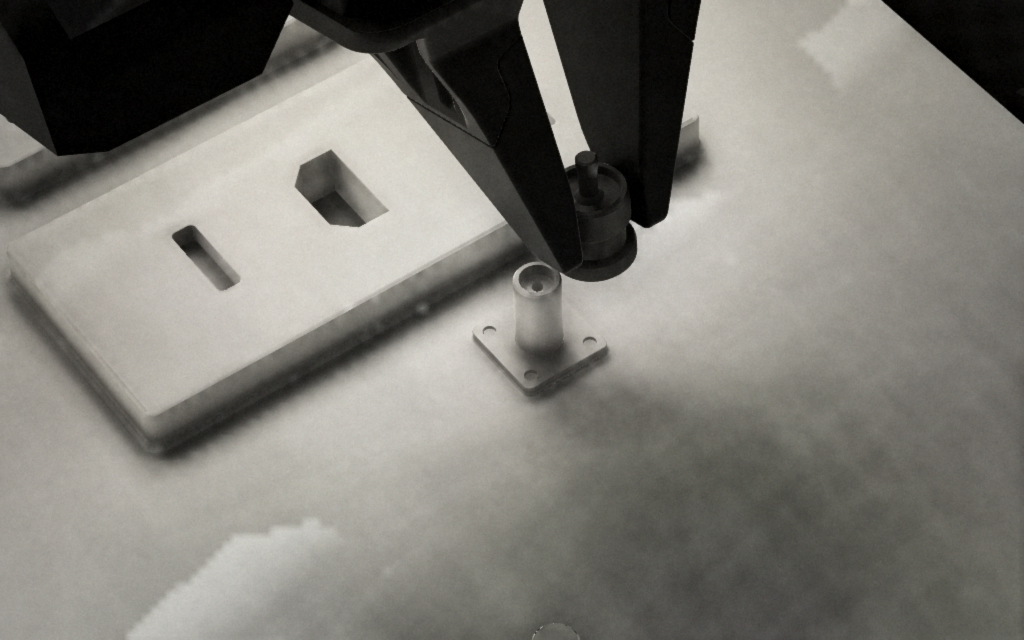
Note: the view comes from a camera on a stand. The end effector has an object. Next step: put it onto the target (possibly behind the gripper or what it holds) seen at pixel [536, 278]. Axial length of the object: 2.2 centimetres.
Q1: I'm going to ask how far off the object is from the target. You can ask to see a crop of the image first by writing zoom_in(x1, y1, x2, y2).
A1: zoom_in(490, 80, 780, 370)
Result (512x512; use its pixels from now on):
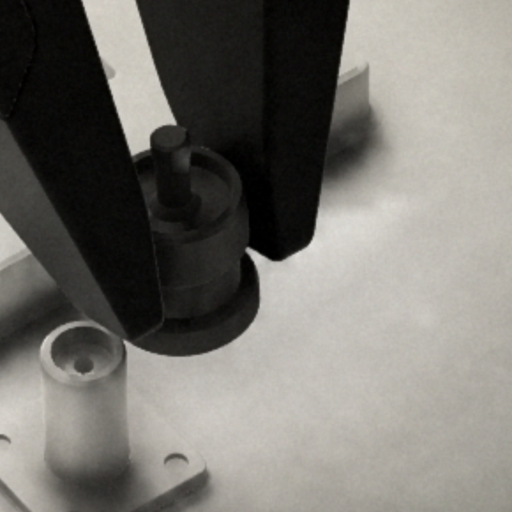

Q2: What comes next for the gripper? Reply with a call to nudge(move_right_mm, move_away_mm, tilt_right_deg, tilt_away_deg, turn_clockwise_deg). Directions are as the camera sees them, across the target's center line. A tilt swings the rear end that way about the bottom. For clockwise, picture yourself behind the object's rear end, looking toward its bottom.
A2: nudge(-9.8, -3.2, 2, -3, 0)
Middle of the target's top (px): [82, 350]
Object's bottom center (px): [183, 304]
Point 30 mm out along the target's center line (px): [73, 135]
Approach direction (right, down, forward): [0.03, 0.65, 0.76]
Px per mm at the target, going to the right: 10.4
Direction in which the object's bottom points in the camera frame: [0.07, 0.69, 0.72]
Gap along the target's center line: 2.6 mm
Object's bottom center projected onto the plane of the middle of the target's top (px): [183, 322]
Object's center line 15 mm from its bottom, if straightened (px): [180, 198]
